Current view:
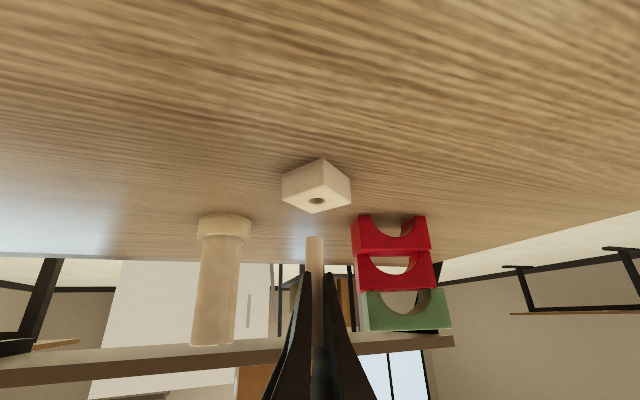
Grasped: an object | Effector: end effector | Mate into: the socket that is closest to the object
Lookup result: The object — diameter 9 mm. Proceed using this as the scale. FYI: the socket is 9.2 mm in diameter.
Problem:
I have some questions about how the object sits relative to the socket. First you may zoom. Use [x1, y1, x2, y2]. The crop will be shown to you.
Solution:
[220, 160, 400, 340]
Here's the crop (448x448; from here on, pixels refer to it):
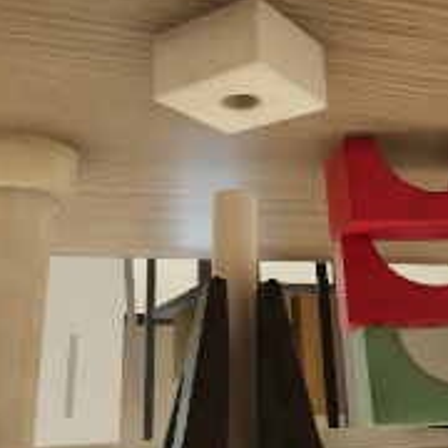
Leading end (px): (234, 194)
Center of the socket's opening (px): (240, 103)
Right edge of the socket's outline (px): (261, 103)
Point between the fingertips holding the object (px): (240, 288)
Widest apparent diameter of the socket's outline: 42 px
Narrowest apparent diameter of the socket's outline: 16 px
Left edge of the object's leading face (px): (213, 194)
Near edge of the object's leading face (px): (234, 188)
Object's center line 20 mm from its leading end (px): (234, 294)
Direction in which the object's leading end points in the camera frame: [0.00, -0.92, 0.39]
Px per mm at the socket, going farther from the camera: 1.7
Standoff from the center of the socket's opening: 0.023 m
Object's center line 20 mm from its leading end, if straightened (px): (237, 294)
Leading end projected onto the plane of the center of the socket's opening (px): (232, 93)
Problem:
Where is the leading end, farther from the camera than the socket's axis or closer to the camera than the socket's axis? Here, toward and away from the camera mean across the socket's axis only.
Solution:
Closer
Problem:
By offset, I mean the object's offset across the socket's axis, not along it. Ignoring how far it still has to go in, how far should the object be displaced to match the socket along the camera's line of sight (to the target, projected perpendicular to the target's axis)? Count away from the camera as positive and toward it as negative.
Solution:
+6 mm
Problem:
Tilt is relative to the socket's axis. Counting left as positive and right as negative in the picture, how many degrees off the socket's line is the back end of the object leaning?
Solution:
2°
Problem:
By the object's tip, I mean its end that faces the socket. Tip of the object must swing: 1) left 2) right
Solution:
1
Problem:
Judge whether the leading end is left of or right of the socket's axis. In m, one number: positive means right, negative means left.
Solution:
-0.002
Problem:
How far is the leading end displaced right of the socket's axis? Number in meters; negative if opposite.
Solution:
-0.002
